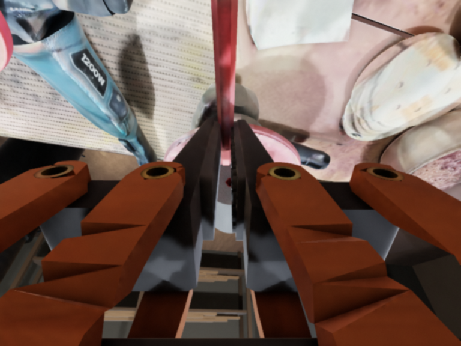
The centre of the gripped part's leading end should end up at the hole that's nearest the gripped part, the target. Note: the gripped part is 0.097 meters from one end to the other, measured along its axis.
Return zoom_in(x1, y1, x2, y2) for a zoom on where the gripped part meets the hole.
zoom_in(160, 110, 270, 220)
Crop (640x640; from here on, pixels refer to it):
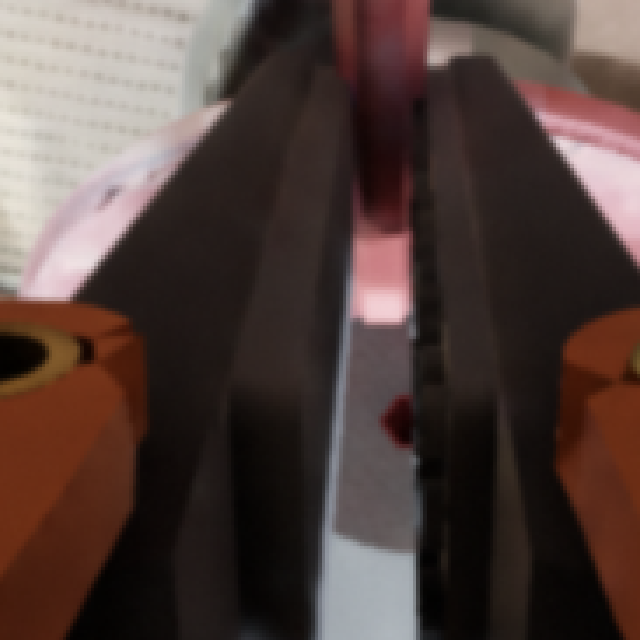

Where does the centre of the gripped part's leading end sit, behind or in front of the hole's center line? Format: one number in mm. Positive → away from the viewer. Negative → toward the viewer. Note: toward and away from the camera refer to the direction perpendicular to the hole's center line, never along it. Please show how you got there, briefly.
Leading end at (383, 296), hole at (416, 421)
Gap along the axis ≈ 33.4 mm
Pushed straight in, it lands at (383, 467)
Its miss has a component of 46.4 px toward the viewer
Scale that way ≈ 6.31 px/mm
Offset = 46.4 / 6.31 = 7.4 mm
=> -7.4

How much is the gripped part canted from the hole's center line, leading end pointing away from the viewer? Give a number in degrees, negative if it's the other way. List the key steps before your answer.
Leading end at (383, 296)
30 mm back along its center line: (381, 111)
If it were straight, that would be at (384, 73)
The difference has a component of 35.0 px toward the viewer
At about 7.44 px/mm, that's 35.0 / 7.44 = 4.7 mm
Its rear end leans asin(4.7 / 30) = 9° that way, so its leading end points away from the viewer
=> +9

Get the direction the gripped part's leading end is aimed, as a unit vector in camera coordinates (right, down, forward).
[-0.01, 0.48, 0.88]

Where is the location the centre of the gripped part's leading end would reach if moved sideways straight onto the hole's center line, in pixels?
(423, 247)

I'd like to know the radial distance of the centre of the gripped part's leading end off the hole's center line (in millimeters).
8.5 mm
